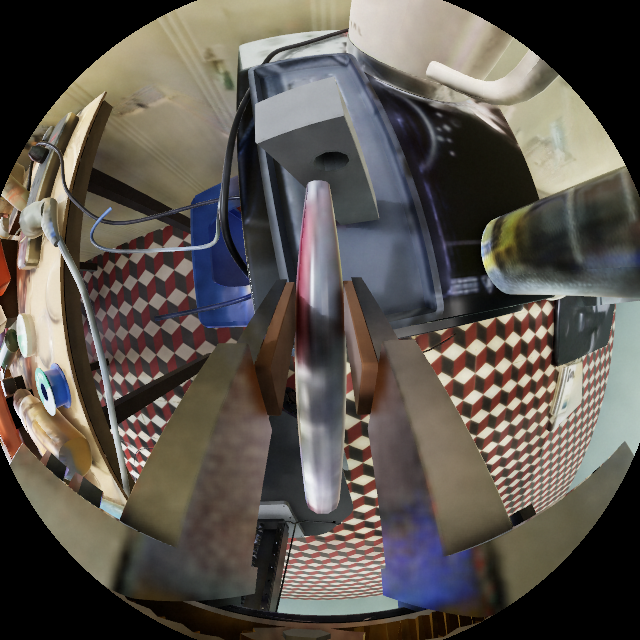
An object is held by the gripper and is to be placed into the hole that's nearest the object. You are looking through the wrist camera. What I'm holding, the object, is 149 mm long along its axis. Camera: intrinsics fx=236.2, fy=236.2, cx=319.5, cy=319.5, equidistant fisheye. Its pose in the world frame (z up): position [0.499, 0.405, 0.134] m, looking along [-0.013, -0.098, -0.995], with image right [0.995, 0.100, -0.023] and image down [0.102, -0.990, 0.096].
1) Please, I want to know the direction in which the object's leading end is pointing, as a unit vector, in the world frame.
[-0.11, 0.99, 0.10]
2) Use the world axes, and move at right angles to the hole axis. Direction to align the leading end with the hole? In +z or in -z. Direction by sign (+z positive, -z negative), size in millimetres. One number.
7.1
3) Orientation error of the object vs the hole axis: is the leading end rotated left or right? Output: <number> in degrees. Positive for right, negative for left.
6.1
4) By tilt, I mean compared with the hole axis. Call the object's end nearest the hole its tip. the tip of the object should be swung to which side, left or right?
left
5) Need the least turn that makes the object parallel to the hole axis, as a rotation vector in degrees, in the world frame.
[-6, -1, 6]
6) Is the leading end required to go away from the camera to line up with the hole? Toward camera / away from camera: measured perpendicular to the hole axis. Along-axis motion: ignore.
No
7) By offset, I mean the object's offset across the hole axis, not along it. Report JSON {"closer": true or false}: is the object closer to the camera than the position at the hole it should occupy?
{"closer": false}
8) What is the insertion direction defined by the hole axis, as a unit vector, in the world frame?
[-0.21, 0.98, 0.00]
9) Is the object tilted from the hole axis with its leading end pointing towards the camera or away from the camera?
Towards
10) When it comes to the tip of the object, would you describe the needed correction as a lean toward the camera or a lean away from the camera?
Away
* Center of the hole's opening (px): [331, 161]
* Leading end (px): [318, 184]
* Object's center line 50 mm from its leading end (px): [320, 324]
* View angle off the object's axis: 68.4 degrees
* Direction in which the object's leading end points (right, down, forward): [-0.01, -0.98, -0.19]
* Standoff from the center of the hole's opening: 4.9 mm
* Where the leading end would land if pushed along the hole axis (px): [316, 173]
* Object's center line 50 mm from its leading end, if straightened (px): [335, 326]
